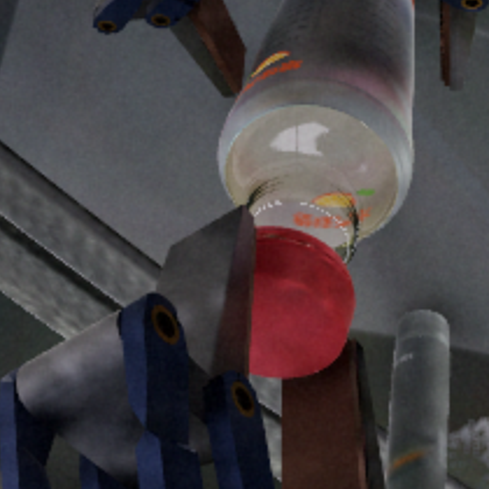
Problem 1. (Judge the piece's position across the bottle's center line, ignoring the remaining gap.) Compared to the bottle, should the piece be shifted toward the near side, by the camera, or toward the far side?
Toward the near side, 3 mm.
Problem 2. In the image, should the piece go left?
No
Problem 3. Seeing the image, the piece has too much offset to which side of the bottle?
The left
